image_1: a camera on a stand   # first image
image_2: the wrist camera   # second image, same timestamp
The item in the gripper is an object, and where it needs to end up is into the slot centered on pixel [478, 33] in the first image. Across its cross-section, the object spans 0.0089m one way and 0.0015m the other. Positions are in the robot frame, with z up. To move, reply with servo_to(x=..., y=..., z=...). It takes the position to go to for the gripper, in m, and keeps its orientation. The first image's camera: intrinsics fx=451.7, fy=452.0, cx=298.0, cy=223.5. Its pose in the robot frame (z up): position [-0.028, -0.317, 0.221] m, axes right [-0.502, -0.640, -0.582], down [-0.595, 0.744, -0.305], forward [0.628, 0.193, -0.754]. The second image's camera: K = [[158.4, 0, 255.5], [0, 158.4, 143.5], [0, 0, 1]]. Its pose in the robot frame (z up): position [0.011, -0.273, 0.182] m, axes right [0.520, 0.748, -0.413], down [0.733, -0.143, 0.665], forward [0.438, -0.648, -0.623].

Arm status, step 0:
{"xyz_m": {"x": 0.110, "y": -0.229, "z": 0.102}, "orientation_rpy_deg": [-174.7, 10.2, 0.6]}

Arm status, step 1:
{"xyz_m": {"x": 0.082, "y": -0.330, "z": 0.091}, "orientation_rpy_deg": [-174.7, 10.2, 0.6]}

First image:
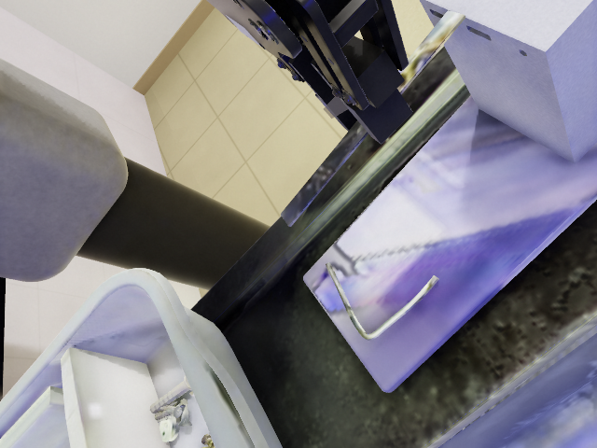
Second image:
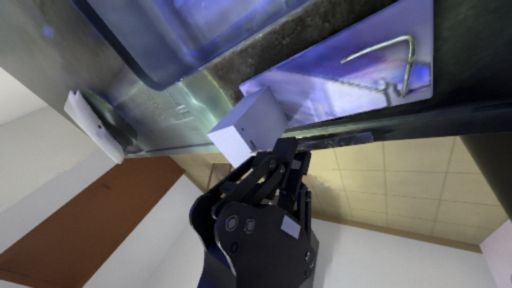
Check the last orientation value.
[-174.7, 10.2, 0.6]
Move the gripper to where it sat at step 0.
servo_to(x=0.110, y=-0.229, z=0.102)
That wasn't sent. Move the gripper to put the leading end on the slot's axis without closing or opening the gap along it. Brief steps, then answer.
Now at {"x": 0.082, "y": -0.330, "z": 0.091}
Move by {"x": -0.005, "y": 0.000, "z": -0.009}
x: 0.082 - 0.005 = 0.077
y: -0.330 + 0.000 = -0.330
z: 0.091 - 0.009 = 0.082
=> servo_to(x=0.077, y=-0.330, z=0.082)
